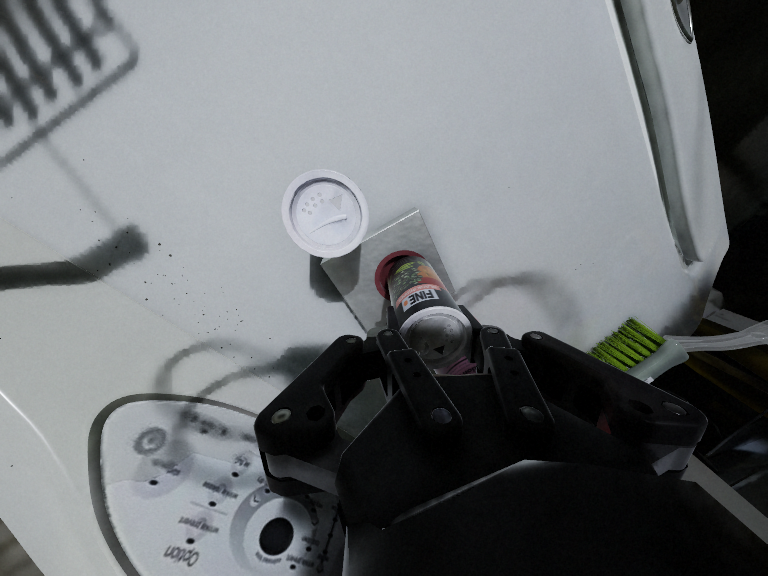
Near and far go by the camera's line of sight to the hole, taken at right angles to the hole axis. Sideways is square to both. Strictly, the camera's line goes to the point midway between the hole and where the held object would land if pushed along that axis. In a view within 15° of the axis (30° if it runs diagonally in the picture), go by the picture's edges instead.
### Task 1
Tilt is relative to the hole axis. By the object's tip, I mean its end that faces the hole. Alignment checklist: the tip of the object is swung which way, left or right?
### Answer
right

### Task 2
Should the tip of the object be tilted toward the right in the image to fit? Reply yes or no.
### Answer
no

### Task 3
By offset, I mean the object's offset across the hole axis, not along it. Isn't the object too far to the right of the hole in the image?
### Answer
Yes
